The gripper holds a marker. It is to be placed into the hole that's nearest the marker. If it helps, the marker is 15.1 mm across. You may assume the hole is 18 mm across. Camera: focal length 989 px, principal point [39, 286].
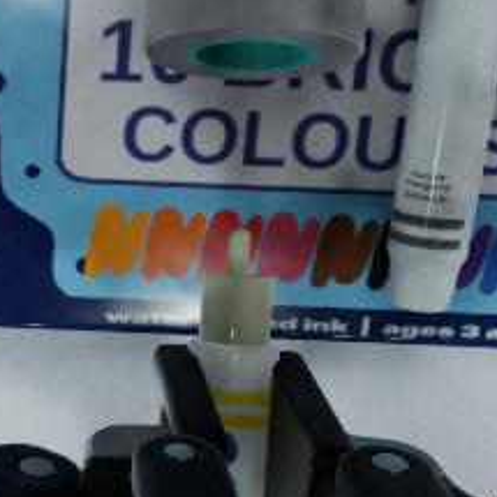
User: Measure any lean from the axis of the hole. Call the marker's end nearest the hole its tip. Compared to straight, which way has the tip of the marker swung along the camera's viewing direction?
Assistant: Toward the camera
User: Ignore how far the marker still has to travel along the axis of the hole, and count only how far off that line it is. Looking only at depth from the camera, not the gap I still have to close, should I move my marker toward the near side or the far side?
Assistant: Toward the near side.
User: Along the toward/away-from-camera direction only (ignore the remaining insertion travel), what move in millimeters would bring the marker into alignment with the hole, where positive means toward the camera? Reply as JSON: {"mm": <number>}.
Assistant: {"mm": 3.3}
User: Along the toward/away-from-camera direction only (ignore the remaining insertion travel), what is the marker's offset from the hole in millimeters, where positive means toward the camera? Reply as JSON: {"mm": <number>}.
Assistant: {"mm": -3.3}
